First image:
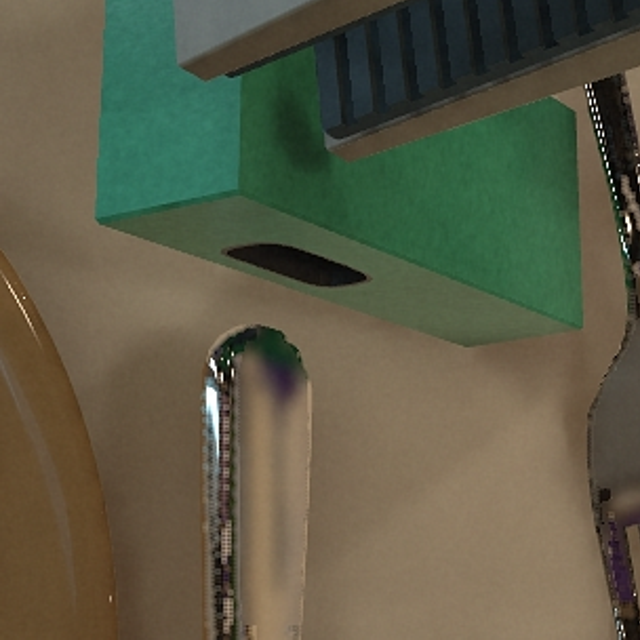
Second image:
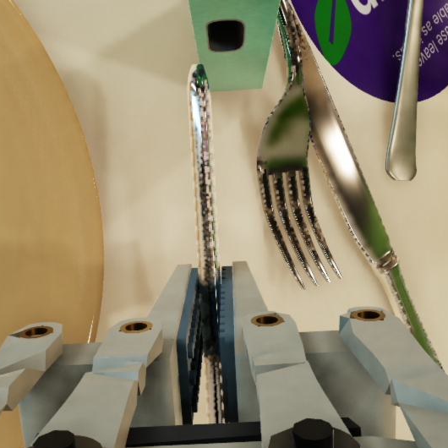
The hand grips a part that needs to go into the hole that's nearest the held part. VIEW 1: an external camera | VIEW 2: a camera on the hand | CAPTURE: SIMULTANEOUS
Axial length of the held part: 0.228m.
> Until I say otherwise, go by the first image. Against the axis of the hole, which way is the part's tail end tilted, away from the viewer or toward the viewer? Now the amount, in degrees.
1° away

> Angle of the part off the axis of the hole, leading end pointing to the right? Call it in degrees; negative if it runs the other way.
0

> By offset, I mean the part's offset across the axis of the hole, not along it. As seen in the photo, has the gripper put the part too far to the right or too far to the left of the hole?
It has put it too far to the left.

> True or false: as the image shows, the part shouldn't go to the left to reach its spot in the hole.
True

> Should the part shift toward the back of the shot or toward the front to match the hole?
Toward the front

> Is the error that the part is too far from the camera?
Yes
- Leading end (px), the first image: (260, 328)
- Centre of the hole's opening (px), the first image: (301, 265)
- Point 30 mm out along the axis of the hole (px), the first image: (298, 495)
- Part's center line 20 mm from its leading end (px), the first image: (256, 479)
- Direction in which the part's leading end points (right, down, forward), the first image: [-0.04, -0.96, 0.27]
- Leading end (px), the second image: (198, 67)
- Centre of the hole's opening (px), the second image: (226, 36)
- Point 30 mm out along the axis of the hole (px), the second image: (233, 150)
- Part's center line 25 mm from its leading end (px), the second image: (202, 161)
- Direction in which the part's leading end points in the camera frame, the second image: [-0.05, -1.00, -0.01]
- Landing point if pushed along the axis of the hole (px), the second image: (196, 41)
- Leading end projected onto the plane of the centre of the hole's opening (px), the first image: (261, 278)
